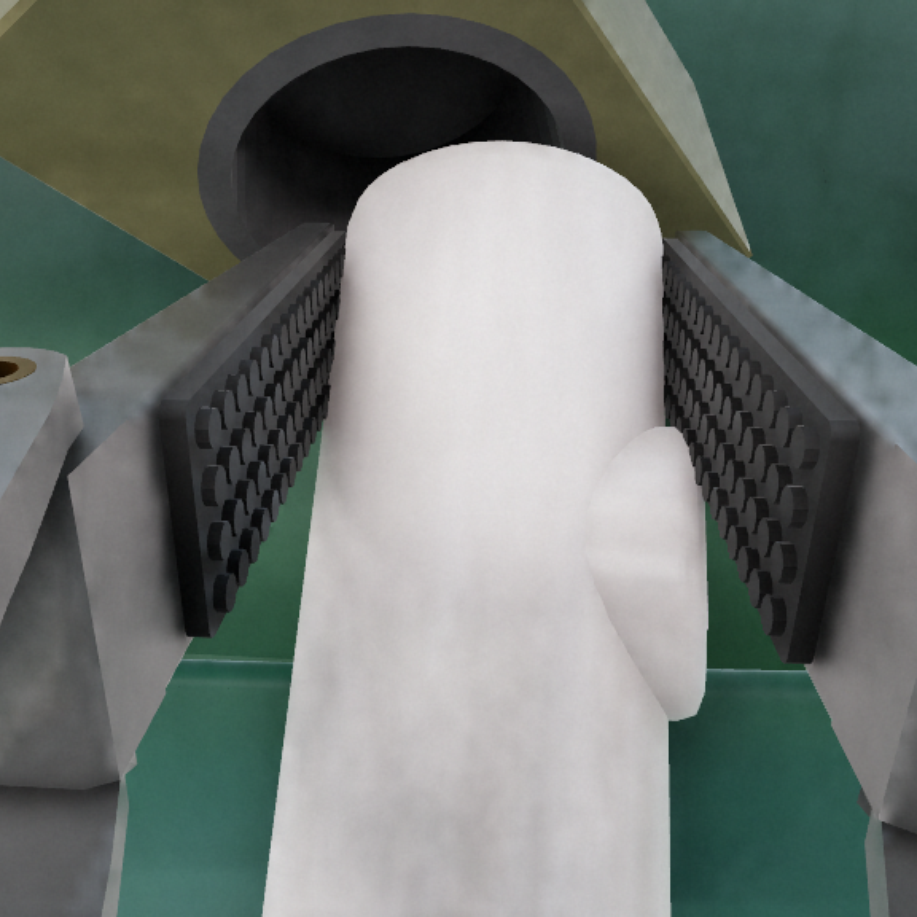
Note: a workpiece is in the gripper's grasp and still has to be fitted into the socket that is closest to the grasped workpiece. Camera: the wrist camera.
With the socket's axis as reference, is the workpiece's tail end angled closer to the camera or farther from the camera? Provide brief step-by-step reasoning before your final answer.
If it were straight, the workpiece would be seen about 50° from end-on
It's seen about 56° from end-on
Its tail end leans 56 - 50 = 6° farther from the camera, so its leading end points closer to the camera
Final answer: farther

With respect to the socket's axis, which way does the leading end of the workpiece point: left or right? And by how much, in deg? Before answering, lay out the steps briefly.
Leading end at (503, 232)
50 mm back along its center line: (484, 568)
If it were straight, that would be at (561, 551)
The difference has a component of 78.3 px left
At about 8.06 px/mm, that's 78.3 / 8.06 = 9.7 mm
Its tail end leans asin(9.7 / 50) = 11° that way, so its leading end points right
Final answer: 11° right

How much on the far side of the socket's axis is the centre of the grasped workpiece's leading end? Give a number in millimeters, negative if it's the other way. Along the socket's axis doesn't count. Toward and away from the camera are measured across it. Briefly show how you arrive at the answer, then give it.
Leading end at (503, 232), socket at (400, 189)
Gap along the axis ≈ 4.4 mm
Pushed straight in, it lands at (499, 210)
Its miss has a component of 36.2 px farther from the camera
Scale that way ≈ 4.87 px/mm
Offset = 36.2 / 4.87 = 7.4 mm
Final answer: 7.4

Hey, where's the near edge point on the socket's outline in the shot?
(370, 49)

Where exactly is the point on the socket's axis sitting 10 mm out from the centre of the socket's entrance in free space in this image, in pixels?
(407, 244)

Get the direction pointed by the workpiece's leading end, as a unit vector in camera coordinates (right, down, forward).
[0.07, -0.94, 0.33]
